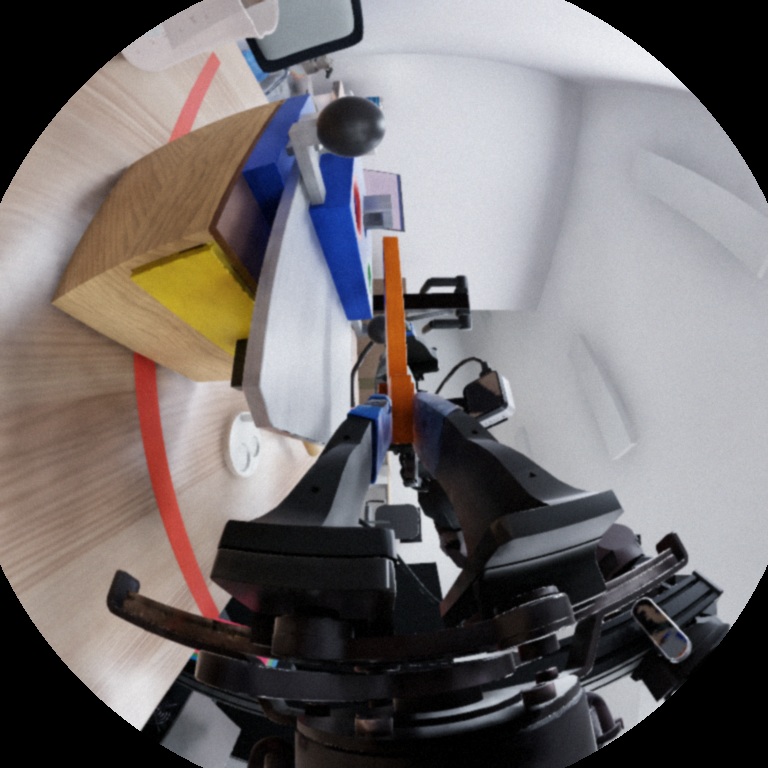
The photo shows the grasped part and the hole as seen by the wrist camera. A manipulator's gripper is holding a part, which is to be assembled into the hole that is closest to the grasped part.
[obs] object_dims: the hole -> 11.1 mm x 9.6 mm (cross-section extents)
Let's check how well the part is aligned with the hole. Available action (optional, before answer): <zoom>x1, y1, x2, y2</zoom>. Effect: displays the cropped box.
<zoom>350, 200, 450, 300</zoom>
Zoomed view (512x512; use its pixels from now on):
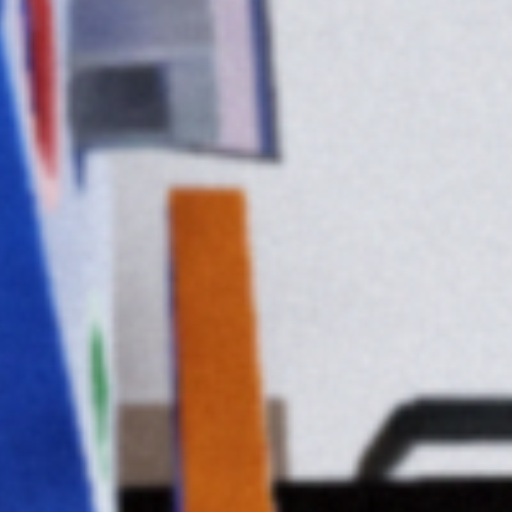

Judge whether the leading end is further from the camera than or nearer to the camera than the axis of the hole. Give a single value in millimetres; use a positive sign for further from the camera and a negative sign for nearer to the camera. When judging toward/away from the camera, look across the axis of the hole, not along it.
-0.2

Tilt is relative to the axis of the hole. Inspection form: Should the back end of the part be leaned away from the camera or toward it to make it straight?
The back end should be leaned 7° toward the camera.

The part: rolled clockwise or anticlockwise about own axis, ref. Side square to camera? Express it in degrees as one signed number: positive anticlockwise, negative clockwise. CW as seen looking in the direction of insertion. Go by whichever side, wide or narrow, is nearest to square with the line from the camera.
-6
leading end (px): (205, 198)
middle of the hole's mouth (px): (110, 101)
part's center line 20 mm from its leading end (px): (213, 355)
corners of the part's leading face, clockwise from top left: (168, 183), (245, 184), (241, 213), (165, 212)
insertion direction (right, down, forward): [-0.03, -0.96, 0.27]
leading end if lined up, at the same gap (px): (111, 202)
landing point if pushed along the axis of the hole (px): (199, 97)
